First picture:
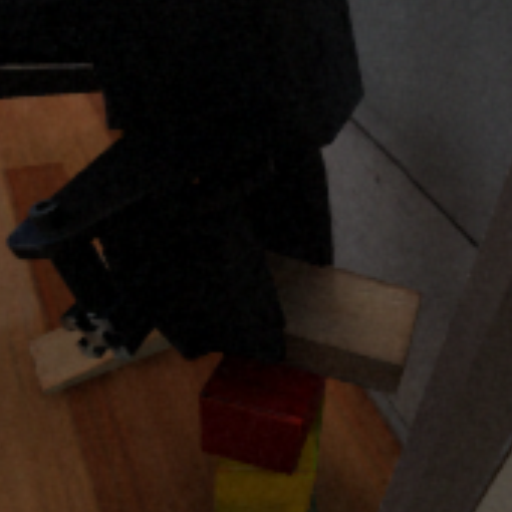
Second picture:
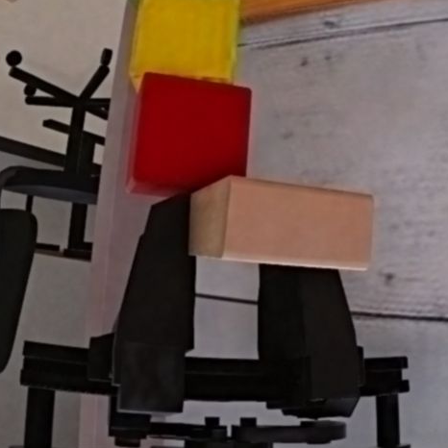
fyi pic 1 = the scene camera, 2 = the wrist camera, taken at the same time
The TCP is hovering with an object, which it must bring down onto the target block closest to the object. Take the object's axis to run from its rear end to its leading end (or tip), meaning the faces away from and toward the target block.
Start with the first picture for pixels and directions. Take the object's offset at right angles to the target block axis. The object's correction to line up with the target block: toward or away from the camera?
Toward
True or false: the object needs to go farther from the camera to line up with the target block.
False
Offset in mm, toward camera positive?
-15.9 mm
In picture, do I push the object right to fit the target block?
Yes
